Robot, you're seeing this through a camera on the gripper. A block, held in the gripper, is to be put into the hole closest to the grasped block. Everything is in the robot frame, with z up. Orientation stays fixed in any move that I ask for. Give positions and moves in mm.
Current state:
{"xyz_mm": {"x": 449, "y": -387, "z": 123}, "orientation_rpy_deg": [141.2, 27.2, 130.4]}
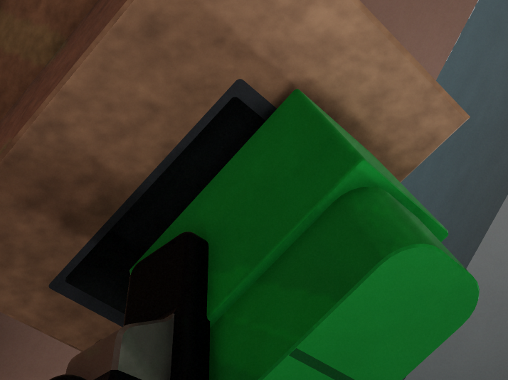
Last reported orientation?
[141.2, 27.2, 130.4]
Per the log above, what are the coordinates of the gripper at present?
{"x": 449, "y": -387, "z": 123}
